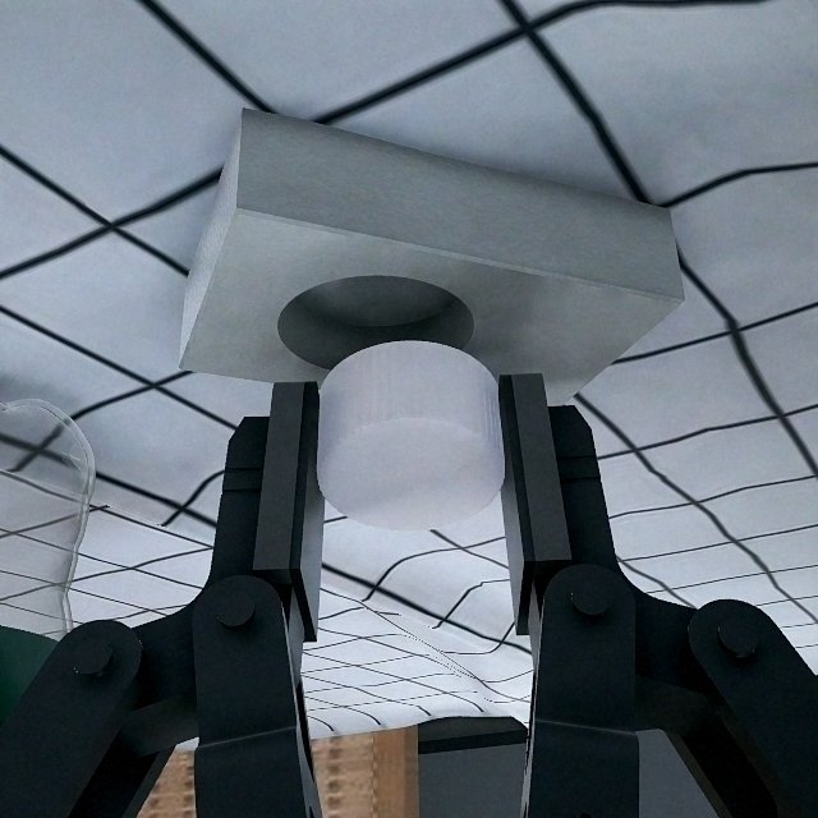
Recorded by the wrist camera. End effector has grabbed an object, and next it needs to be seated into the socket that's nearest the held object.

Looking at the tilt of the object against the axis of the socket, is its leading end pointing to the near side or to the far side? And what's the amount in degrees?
15 degrees to the far side
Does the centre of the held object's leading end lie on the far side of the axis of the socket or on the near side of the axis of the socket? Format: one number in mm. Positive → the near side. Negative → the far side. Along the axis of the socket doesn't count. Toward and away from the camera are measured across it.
-12.7
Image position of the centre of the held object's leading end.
(409, 403)
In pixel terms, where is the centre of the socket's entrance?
(376, 330)
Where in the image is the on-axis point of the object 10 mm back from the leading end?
(410, 448)
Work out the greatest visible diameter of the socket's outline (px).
196
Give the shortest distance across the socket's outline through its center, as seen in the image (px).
99
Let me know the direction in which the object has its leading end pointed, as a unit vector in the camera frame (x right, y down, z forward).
[-0.02, -0.76, 0.65]
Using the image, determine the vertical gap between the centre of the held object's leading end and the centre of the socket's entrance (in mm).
7.3
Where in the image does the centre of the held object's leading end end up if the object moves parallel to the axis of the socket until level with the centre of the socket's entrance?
(408, 366)
